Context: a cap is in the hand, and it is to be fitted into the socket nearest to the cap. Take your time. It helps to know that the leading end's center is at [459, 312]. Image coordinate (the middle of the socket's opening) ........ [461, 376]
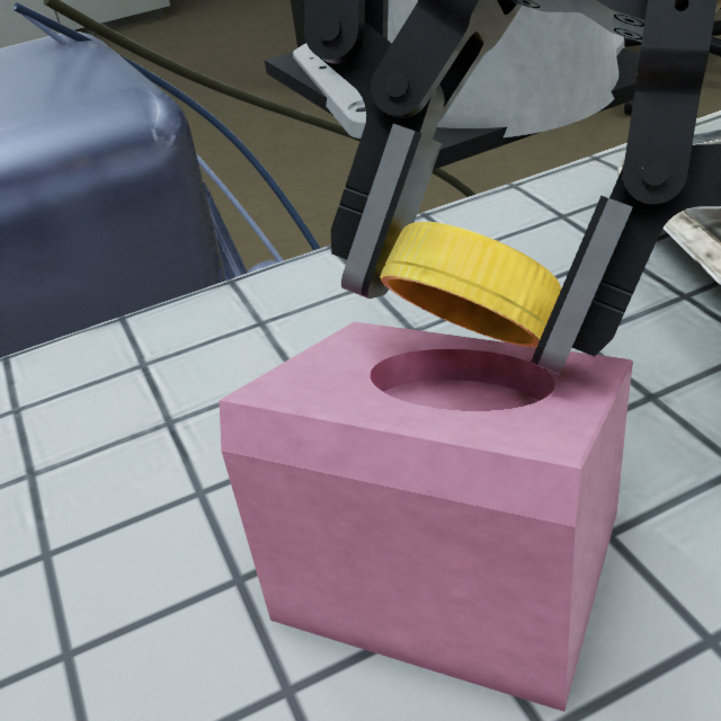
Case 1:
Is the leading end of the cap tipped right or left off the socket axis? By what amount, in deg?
left, 20°
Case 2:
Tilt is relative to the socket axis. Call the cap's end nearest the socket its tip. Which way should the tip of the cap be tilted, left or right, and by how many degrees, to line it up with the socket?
Right, 20 degrees
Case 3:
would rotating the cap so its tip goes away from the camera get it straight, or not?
yes
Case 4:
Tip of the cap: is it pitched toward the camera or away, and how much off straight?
Toward, 25°
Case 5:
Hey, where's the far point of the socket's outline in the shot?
[462, 349]
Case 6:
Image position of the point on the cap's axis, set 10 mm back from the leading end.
[477, 272]
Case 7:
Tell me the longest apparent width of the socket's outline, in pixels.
185 px
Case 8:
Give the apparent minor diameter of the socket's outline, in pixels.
61 px
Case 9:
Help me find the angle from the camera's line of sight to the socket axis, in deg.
71°
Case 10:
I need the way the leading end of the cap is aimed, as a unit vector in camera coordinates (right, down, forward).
[-0.39, 0.92, -0.07]
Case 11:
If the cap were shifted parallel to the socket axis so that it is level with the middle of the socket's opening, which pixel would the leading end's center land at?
[456, 377]
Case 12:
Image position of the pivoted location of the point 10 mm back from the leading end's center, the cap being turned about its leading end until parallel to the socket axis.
[462, 268]
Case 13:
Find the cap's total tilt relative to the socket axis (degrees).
32°
